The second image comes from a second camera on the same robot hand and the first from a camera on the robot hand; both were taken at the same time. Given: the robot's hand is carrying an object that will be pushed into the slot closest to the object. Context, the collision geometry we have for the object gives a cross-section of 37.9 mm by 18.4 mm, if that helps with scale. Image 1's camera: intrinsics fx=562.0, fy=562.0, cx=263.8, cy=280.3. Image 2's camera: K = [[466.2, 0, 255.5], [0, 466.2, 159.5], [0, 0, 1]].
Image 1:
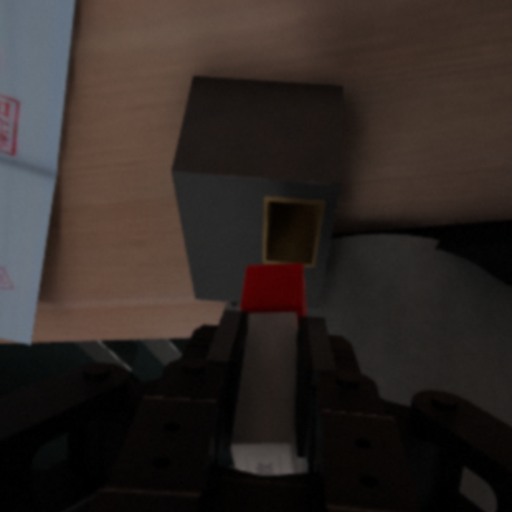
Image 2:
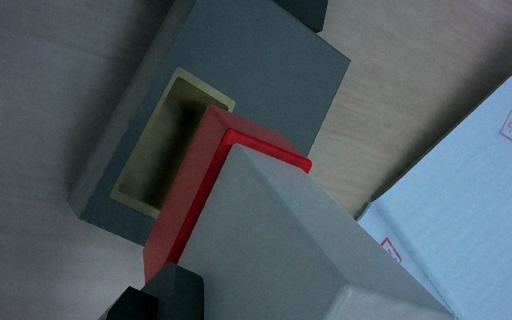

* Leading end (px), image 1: [279, 307]
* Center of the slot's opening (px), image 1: [291, 235]
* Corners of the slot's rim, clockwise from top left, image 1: [267, 201], [321, 205], [311, 264], [265, 260]
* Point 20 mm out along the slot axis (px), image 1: [288, 278]
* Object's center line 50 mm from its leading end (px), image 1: [271, 430]
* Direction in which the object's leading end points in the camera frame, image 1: [0.07, -0.63, 0.78]
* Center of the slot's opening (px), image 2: [176, 146]
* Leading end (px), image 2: [210, 192]
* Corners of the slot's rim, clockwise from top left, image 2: [177, 75], [229, 107], [174, 217], [116, 190]
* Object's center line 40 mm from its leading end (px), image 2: [256, 294]
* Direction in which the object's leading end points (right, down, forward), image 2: [-0.26, -0.32, 0.91]
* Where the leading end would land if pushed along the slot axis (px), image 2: [166, 180]
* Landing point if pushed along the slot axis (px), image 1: [286, 218]
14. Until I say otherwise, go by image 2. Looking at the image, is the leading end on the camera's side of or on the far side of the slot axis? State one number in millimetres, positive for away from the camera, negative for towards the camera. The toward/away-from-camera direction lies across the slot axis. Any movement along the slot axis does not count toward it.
-1.3
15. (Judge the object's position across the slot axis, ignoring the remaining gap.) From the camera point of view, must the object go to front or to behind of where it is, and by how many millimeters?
To behind, 1.3 mm
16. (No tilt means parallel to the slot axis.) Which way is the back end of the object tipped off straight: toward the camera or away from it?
The back end is tipped toward the camera.
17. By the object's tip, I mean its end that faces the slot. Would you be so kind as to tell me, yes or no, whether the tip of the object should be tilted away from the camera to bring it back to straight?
No
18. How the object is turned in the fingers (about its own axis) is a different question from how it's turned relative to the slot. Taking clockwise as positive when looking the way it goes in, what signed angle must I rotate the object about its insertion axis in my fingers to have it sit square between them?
9°
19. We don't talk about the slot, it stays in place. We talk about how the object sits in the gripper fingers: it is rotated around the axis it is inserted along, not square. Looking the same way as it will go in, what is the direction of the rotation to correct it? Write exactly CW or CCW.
CW
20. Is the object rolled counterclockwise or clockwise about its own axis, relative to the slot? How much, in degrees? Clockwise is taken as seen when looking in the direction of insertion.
Counterclockwise, 8 deg
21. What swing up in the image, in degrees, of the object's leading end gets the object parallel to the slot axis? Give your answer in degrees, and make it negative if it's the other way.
-18
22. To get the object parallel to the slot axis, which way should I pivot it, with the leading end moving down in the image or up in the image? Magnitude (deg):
Down, 18 deg
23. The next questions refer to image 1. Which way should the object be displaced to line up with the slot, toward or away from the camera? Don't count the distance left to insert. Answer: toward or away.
away
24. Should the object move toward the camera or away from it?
away
